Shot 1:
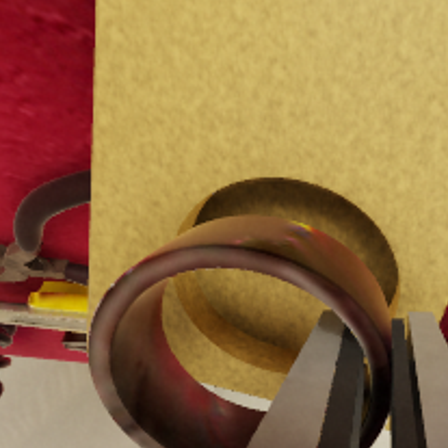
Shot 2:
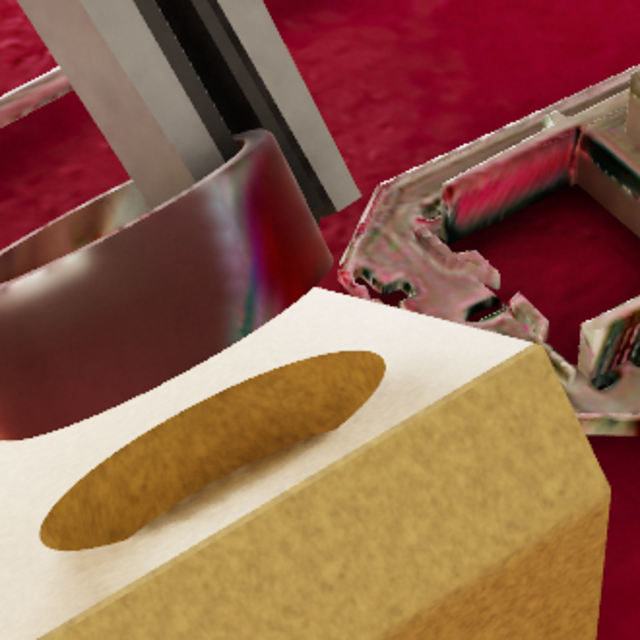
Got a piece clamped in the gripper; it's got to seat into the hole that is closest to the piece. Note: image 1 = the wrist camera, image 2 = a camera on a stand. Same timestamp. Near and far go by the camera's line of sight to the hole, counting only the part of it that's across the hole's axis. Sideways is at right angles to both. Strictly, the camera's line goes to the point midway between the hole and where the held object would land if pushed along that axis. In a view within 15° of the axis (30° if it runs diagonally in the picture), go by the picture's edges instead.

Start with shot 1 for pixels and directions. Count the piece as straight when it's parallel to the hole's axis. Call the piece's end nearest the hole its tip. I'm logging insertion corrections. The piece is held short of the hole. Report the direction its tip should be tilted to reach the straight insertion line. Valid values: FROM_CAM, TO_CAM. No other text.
TO_CAM

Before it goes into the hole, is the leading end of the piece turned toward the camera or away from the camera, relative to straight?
away

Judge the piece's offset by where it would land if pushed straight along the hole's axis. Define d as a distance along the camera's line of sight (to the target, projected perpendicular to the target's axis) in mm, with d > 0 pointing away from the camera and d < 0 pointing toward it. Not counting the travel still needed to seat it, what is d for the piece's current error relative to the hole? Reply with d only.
2.6

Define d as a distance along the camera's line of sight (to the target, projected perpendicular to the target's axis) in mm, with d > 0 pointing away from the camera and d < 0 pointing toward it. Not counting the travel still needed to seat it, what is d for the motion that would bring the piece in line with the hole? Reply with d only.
-2.6
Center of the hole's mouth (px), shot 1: [285, 284]
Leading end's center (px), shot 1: [266, 330]
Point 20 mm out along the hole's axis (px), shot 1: [262, 333]
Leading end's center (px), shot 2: [165, 344]
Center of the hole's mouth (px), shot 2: [211, 446]
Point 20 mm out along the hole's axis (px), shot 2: [138, 300]
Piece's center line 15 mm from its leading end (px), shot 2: [107, 232]
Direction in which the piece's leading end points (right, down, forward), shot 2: [0.45, 0.89, 0.09]
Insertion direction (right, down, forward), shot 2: [0.43, 0.89, 0.14]
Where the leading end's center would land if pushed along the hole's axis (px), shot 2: [218, 450]
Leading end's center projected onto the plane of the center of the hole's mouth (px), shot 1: [282, 296]

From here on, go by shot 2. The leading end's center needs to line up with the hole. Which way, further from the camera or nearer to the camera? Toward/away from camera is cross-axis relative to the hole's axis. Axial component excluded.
Further

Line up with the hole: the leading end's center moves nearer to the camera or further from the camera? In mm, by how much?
Further, 2.6 mm

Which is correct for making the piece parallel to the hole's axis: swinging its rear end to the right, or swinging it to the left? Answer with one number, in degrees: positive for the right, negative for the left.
+1

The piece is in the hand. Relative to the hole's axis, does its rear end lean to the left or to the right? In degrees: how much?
Left, 1 degree
